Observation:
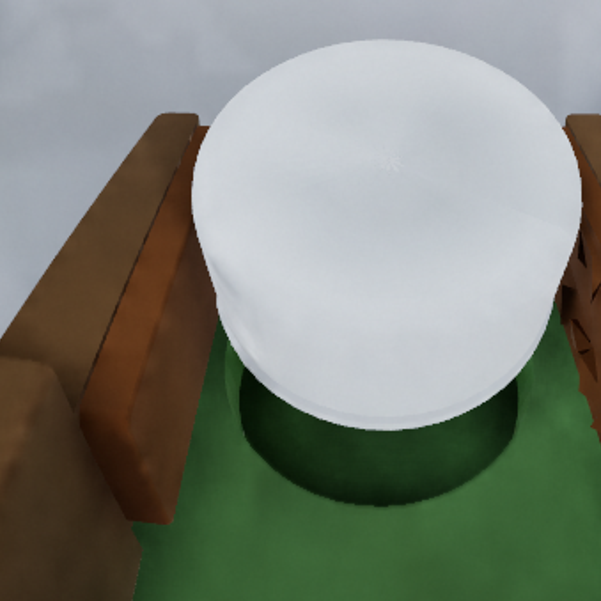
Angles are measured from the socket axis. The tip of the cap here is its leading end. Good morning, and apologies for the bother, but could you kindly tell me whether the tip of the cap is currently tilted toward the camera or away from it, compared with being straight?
Away
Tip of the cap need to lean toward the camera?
Yes
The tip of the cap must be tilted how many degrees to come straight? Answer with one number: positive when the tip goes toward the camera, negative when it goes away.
+3°
